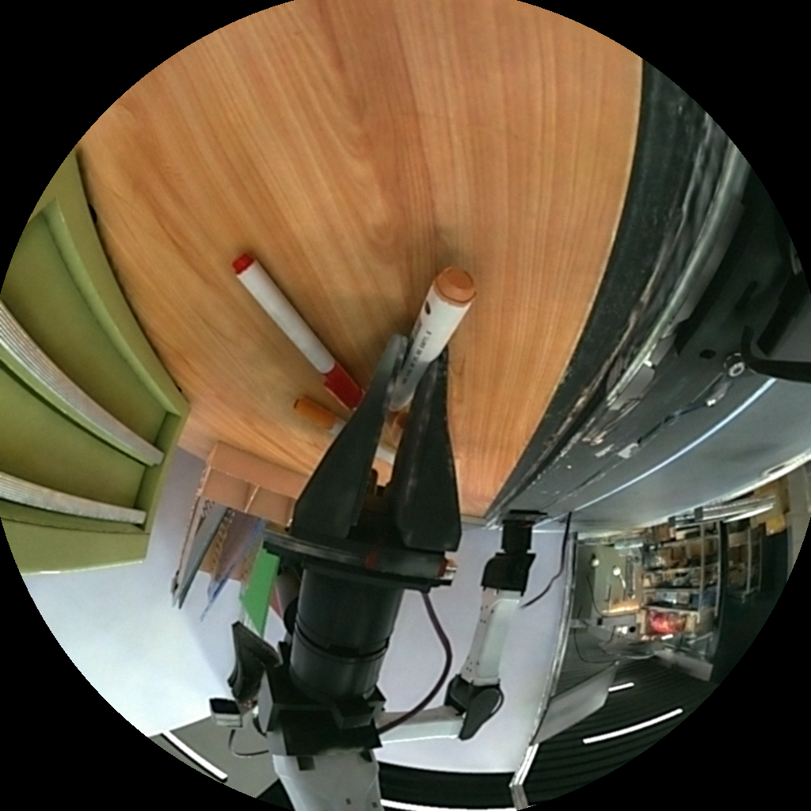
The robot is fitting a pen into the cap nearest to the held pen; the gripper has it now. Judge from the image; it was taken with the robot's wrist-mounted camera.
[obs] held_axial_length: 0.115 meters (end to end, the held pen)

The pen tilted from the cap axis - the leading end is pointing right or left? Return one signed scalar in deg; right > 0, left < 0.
-5
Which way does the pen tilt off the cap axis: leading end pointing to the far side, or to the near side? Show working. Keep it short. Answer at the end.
Leading end at [391, 410]
50 mm back along its center line: [409, 376]
If it were straight, that would be at [403, 365]
The difference has a component of 9.0 px to the near side
At about 1.76 px/mm, that's 9.0 / 1.76 = 5.1 mm
Its tail end leans asin(5.1 / 50) = 6° that way, so its leading end points to the far side
Final answer: far side
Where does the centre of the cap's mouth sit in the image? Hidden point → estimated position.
[404, 420]
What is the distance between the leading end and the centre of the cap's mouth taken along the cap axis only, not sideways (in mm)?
8.3 mm
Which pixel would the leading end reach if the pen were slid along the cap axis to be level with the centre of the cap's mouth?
[390, 416]
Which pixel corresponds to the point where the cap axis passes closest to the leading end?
[406, 415]
